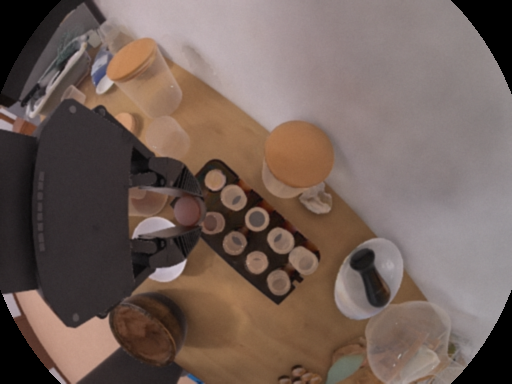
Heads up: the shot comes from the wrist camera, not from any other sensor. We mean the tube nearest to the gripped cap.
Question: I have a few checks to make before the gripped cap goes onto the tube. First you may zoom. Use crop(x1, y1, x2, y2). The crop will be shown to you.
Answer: crop(150, 160, 250, 260)
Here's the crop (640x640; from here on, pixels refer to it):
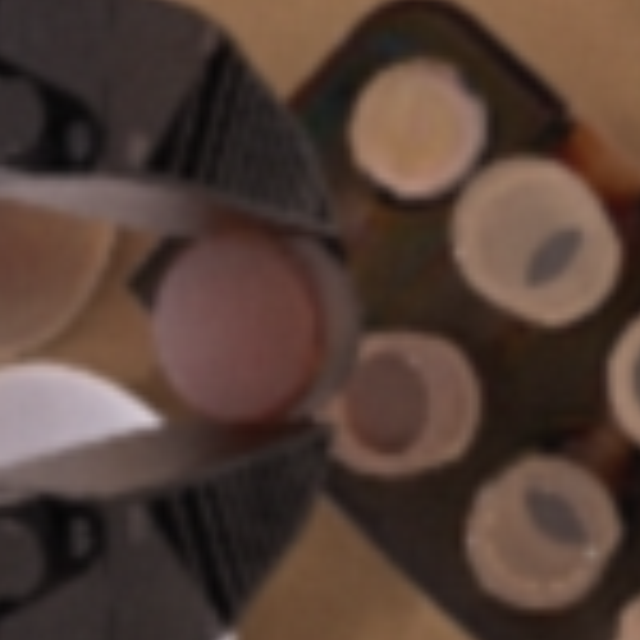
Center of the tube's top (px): [375, 404]
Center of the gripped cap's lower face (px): [274, 325]
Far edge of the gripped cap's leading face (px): [190, 321]
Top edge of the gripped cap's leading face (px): [275, 228]
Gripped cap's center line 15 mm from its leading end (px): [234, 328]
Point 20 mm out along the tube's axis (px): [347, 406]
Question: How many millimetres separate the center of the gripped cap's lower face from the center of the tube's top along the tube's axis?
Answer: Can't tell exactly when looking along the axis: about 27 to 51 mm. A look from the side would settle it.
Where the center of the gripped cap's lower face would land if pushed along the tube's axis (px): [340, 334]
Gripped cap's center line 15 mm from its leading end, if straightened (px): [241, 320]
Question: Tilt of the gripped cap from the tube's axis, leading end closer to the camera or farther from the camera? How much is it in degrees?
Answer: Closer, 5 degrees
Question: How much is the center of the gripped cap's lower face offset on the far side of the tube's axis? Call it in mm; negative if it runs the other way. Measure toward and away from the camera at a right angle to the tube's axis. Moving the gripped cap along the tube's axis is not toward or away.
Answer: 7
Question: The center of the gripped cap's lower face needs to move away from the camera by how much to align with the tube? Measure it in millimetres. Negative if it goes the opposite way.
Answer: -7
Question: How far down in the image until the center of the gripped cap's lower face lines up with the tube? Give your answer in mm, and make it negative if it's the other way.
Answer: 13
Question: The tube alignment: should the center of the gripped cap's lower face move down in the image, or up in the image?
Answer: Down
